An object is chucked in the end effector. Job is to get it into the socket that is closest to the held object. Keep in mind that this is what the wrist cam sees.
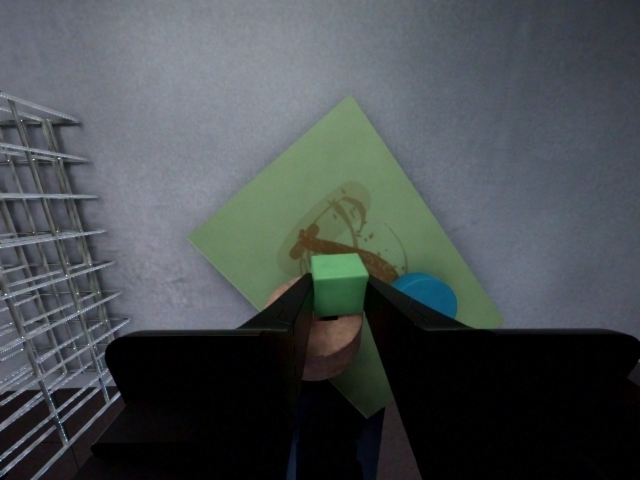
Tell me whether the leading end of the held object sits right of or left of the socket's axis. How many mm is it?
13.5 mm right

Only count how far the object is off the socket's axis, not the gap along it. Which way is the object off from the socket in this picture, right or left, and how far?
Right, 13.5 mm

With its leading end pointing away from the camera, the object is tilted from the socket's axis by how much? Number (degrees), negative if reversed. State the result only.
-1

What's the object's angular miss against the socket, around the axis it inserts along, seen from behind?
4 degrees counterclockwise

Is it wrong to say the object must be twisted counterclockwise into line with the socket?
Yes

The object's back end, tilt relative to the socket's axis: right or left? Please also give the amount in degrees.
3 deg right

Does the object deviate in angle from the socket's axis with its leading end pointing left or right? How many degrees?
3 deg left

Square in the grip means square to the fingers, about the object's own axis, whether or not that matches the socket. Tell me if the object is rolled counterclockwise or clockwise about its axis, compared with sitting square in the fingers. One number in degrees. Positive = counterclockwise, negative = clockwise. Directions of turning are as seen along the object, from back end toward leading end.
6

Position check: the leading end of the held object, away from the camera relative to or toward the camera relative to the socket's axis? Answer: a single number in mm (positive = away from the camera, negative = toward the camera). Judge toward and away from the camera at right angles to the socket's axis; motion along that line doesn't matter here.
0.7

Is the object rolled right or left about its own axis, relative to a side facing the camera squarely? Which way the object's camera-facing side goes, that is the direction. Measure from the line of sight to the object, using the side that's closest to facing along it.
right
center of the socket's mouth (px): (312, 306)
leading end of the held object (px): (335, 302)
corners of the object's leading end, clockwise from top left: (311, 291), (353, 288), (363, 313), (314, 318)
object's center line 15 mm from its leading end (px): (337, 282)
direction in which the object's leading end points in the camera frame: [0.00, 0.88, 0.48]
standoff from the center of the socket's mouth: 1.7 mm
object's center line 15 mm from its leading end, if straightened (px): (335, 282)
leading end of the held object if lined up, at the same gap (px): (312, 304)
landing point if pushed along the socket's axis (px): (335, 304)
